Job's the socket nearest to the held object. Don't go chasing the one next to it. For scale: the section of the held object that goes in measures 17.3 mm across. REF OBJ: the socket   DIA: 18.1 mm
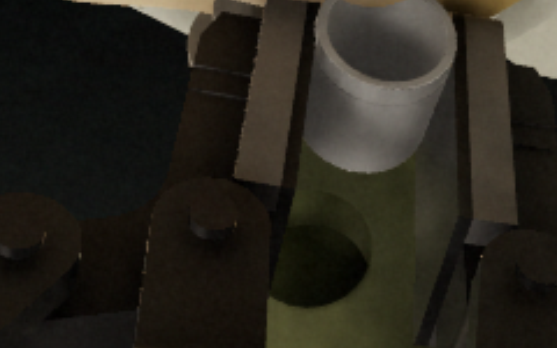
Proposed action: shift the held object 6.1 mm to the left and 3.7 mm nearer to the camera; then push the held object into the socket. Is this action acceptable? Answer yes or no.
No. Swing the held object's tail end 8.5° to the left and 5.5° nearer to the camera, pivoting on its leading end. Then make that move, and guide it straight in.
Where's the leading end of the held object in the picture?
[358, 121]
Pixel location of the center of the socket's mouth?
[309, 247]
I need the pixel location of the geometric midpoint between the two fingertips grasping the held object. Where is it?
[368, 87]
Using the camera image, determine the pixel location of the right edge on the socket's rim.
[372, 248]
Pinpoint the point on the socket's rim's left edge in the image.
[245, 245]
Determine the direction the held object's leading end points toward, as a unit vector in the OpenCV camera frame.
[-0.22, 0.68, 0.70]
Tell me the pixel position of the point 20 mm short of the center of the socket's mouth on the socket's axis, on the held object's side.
[309, 182]
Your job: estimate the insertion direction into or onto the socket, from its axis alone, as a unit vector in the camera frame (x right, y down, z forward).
[-0.07, 0.62, 0.78]
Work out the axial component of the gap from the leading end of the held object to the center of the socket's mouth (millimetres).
30.2 mm
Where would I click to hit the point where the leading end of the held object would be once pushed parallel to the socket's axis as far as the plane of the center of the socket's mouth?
[352, 224]
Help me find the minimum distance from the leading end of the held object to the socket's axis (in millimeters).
7.1 mm
